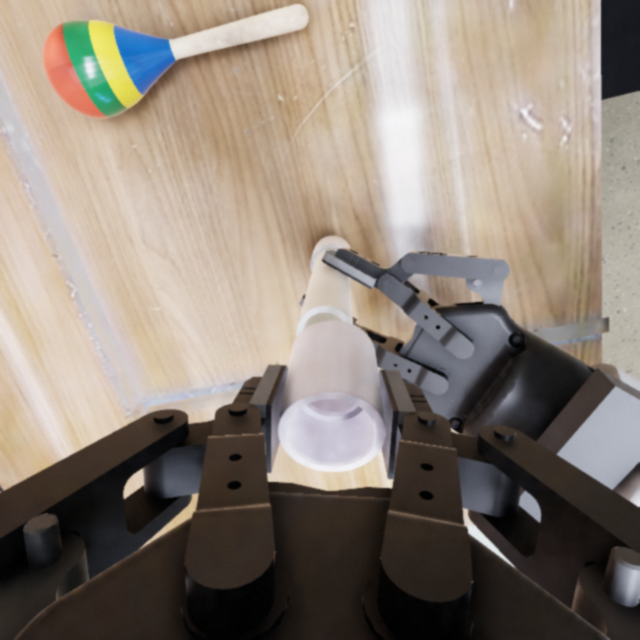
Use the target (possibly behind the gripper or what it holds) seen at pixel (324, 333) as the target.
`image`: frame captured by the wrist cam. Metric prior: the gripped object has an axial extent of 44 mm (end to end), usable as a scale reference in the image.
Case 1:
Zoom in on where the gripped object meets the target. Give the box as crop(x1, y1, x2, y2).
crop(210, 280, 400, 470)
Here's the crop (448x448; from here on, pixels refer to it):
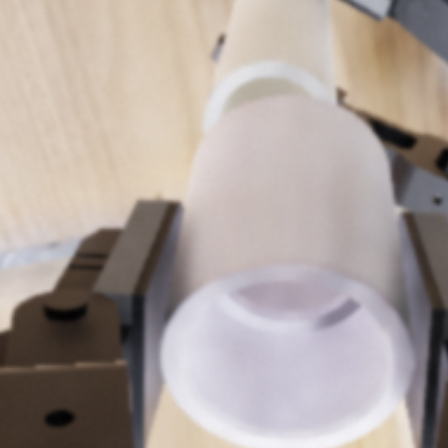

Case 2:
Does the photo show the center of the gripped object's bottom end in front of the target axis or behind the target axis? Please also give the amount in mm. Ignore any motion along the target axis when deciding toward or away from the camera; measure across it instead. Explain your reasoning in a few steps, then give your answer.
Leading end at (290, 179), target at (270, 126)
Gap along the axis ≈ 28.0 mm
Pushed straight on, it lands at (293, 119)
Its miss has a component of 9.0 px toward the viewer
Scale that way ≈ 4.7 px/mm
Offset = 9.0 / 4.7 = 1.9 mm
Answer: In front, 1.9 mm

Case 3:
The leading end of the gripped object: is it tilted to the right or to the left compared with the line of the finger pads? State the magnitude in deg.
Left, 1°

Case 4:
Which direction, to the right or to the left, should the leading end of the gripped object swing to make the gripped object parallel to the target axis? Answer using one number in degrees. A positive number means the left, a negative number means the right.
-1

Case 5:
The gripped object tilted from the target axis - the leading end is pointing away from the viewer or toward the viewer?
Toward

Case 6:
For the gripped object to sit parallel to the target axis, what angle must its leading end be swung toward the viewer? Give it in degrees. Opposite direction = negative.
-9

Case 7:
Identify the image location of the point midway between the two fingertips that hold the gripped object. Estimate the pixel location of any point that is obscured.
(288, 278)

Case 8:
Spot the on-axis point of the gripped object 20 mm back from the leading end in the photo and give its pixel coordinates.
(288, 253)

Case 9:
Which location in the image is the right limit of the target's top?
(338, 131)

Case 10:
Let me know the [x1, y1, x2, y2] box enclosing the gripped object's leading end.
[192, 93, 389, 258]

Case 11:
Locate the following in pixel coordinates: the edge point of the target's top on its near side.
(275, 62)

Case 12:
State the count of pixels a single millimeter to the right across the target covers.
5.1

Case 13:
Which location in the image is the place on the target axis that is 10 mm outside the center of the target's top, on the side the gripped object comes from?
(268, 146)

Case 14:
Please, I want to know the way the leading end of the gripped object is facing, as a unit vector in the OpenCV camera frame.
[0.04, -0.49, 0.87]

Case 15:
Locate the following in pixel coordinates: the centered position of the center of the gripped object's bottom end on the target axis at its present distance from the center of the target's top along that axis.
(264, 187)
